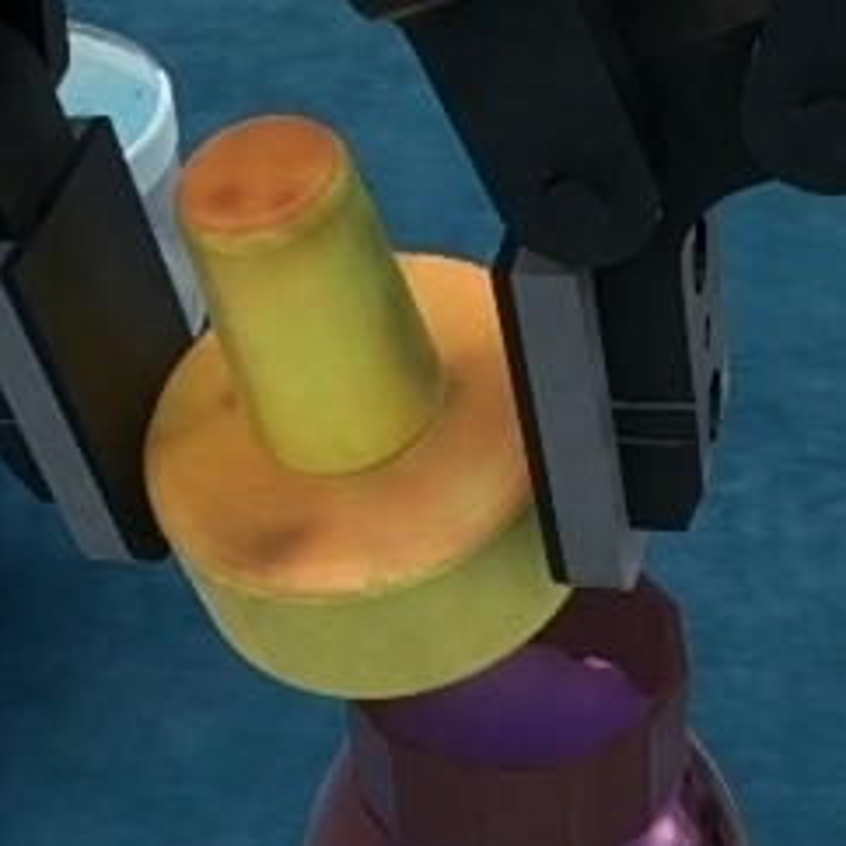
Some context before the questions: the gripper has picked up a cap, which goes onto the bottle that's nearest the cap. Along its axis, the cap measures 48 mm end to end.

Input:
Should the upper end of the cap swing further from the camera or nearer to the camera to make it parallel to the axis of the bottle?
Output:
Further
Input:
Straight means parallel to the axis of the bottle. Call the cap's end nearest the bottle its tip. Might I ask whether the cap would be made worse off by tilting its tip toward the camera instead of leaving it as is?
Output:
No
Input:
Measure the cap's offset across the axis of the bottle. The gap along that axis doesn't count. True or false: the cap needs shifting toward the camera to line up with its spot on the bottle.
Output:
True
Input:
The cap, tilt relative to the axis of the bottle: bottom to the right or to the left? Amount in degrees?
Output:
Right, 10°
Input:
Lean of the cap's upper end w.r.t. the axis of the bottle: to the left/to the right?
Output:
Left
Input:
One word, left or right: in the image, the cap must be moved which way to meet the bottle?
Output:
right
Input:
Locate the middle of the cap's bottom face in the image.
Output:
(400, 531)
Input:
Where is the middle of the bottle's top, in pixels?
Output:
(513, 645)
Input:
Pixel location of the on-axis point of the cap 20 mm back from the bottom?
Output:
(347, 401)
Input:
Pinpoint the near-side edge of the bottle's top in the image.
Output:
(526, 774)
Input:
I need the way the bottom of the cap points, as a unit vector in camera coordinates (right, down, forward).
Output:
[0.22, 0.54, 0.81]
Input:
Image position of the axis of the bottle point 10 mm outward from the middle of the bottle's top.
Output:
(510, 571)
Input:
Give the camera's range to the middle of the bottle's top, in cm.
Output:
18.5 cm
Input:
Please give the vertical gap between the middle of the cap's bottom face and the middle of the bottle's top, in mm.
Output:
10 mm
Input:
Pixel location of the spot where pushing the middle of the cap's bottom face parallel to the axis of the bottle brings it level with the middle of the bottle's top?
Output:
(407, 603)
